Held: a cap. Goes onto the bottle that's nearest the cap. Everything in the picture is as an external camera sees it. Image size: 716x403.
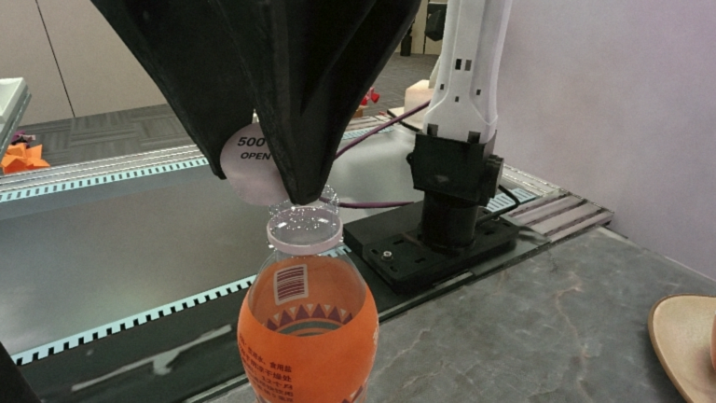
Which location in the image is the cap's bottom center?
(272, 173)

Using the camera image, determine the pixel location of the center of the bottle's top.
(303, 194)

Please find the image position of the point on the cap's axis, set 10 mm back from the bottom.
(263, 155)

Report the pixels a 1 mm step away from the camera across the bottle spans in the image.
1.2

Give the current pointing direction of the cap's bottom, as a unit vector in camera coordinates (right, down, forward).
[0.15, 0.58, 0.80]

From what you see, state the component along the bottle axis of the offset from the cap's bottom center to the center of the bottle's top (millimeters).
7

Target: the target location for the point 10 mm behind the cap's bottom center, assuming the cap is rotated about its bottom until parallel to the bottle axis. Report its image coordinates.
(270, 148)

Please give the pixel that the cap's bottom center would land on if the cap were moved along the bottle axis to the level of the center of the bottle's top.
(273, 189)

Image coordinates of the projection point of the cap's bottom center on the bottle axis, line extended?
(302, 178)

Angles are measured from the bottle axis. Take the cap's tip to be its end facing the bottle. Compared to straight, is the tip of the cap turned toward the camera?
No

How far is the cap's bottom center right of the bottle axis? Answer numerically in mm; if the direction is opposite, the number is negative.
-11

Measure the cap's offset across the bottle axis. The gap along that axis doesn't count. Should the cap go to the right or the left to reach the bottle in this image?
The right

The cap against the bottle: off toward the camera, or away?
away

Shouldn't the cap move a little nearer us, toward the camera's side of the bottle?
Yes

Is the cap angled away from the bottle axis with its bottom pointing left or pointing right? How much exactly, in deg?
14 deg right

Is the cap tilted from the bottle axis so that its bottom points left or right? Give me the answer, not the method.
Right
